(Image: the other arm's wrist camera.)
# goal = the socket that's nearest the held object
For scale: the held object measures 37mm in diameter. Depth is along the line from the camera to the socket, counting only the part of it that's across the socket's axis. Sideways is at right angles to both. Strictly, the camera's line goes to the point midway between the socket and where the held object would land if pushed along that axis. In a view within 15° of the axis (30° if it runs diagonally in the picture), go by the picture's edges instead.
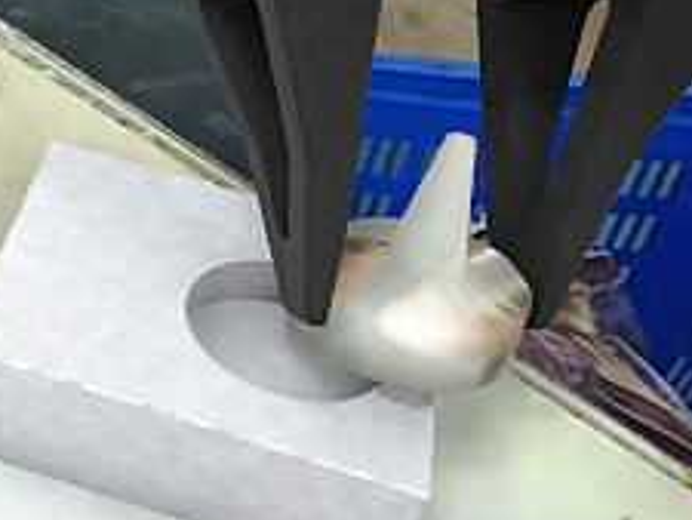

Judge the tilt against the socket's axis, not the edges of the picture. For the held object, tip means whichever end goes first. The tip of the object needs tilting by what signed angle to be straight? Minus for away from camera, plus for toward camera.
-3°
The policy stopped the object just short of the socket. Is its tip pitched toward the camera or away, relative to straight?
Its tip is pitched toward the camera.
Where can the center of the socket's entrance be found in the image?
[288, 327]
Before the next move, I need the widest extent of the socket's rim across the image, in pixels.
218
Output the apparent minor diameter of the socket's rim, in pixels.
128
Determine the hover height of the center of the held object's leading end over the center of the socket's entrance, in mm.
3.9
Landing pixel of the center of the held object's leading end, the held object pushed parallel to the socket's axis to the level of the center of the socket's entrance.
[395, 345]
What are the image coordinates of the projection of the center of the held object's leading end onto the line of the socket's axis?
[294, 311]
